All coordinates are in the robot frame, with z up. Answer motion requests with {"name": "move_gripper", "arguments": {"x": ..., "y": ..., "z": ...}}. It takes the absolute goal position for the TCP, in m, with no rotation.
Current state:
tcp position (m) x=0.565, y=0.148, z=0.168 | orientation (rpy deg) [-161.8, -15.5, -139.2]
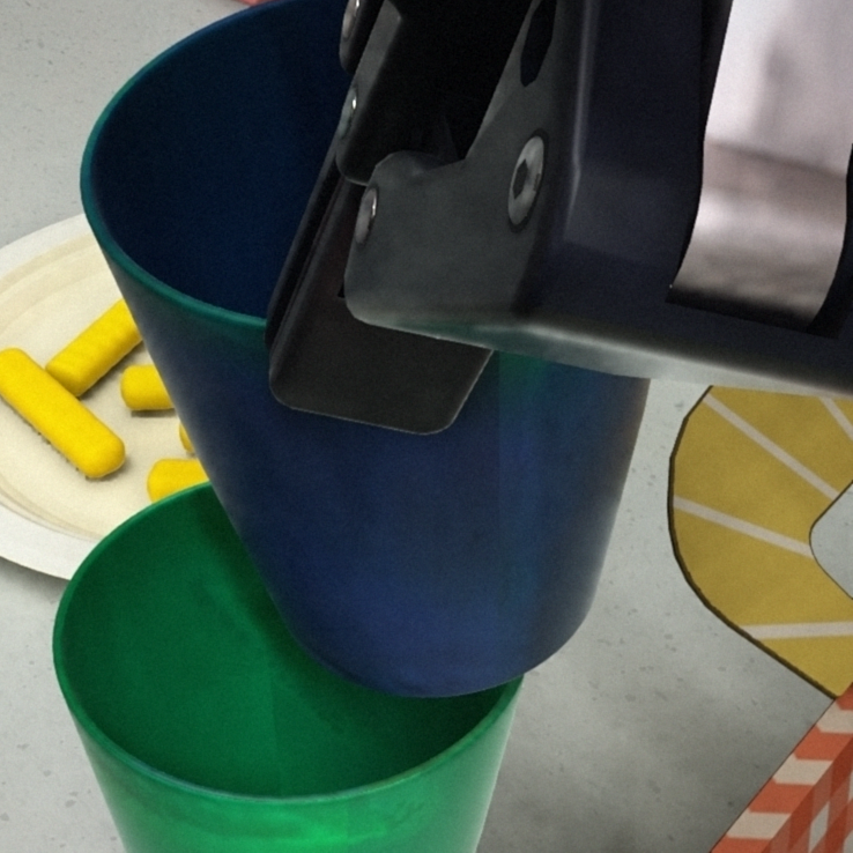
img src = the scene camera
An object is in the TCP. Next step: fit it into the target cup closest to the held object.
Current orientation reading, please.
[-161.8, -15.5, -139.2]
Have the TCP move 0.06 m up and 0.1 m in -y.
{"name": "move_gripper", "arguments": {"x": 0.565, "y": 0.048, "z": 0.228}}
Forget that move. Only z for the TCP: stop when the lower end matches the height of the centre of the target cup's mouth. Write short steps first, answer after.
Now at x=0.565, y=0.148, z=0.168
Move by x=0.000, y=0.000, z=-0.014
x: 0.565 + 0.000 = 0.565
y: 0.148 + 0.000 = 0.148
z: 0.168 - 0.014 = 0.154
Answer: {"name": "move_gripper", "arguments": {"x": 0.565, "y": 0.148, "z": 0.154}}
